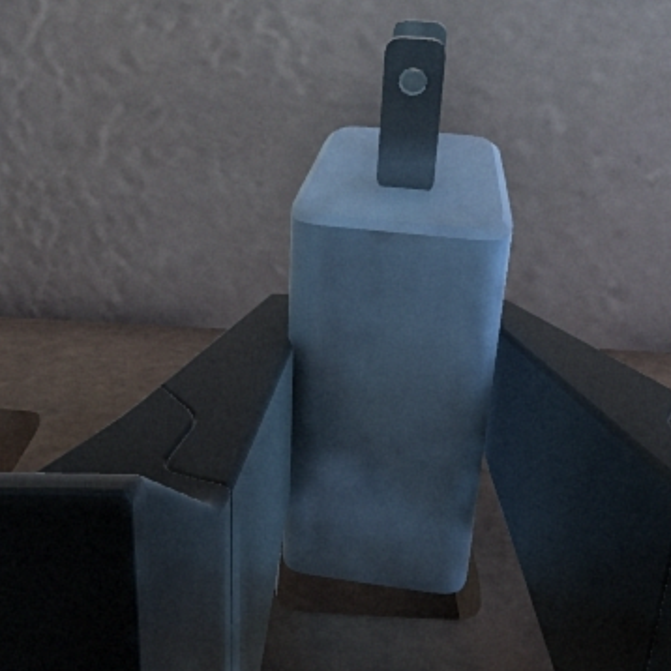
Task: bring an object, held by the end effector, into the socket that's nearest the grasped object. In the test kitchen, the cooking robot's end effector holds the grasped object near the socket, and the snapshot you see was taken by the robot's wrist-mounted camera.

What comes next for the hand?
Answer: Tilt the object's rear end 3° away from the viewer, pivoting on its leading end. Turn it 7° anticlockwise, as seen from its rear end. Shift the object 1 mm to the left and 2 mm toward the viewer. Then slide it straight in.
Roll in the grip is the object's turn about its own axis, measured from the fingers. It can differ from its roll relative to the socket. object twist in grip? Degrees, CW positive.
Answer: +10°
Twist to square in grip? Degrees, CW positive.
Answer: -10°
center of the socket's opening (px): [373, 507]
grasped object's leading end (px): [382, 487]
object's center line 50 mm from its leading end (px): [409, 151]
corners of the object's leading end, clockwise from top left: [320, 403], [464, 420], [468, 603], [275, 575]
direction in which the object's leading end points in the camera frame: [-0.04, 0.94, 0.35]
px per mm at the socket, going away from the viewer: 4.8
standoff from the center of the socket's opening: 2 mm
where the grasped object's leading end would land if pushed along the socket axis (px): [381, 500]
